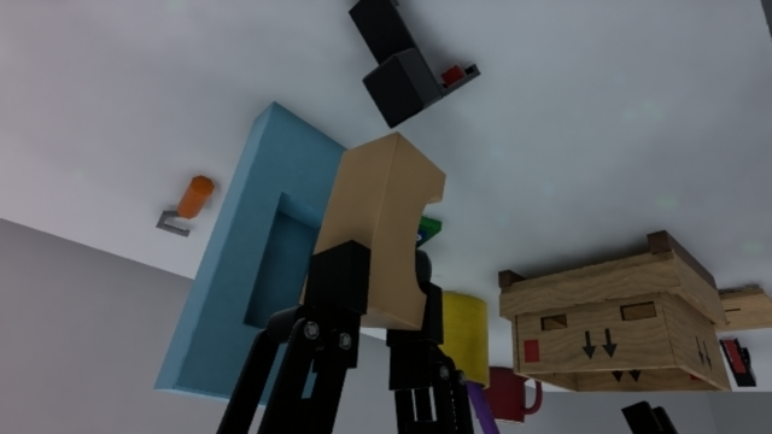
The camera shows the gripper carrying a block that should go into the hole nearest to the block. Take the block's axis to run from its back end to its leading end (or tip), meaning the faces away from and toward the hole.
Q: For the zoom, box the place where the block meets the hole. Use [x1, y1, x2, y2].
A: [110, 74, 470, 434]
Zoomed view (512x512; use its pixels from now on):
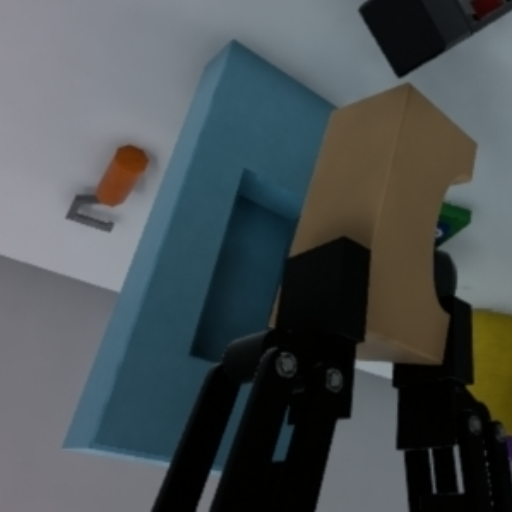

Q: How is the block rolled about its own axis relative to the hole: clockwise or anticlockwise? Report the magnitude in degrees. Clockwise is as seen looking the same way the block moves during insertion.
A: 0°

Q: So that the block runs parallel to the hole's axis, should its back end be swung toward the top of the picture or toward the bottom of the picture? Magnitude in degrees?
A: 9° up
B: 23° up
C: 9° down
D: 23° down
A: A

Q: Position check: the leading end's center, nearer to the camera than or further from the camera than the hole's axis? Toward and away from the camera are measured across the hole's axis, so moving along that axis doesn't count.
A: further

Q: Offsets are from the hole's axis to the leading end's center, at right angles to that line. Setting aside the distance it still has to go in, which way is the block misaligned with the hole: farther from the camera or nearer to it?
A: Farther

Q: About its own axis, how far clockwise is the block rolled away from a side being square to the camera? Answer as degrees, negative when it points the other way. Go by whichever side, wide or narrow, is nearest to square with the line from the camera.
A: 31

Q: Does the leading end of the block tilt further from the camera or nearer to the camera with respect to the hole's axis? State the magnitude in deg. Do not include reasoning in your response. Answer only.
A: 0°

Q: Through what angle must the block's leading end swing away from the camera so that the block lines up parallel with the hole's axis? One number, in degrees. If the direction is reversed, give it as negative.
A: 0
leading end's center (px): (342, 233)
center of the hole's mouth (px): (262, 271)
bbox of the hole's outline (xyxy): [188, 167, 319, 383]
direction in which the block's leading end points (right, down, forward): [-0.73, 0.15, 0.67]
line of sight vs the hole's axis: 34°
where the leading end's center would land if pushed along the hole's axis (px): (266, 264)
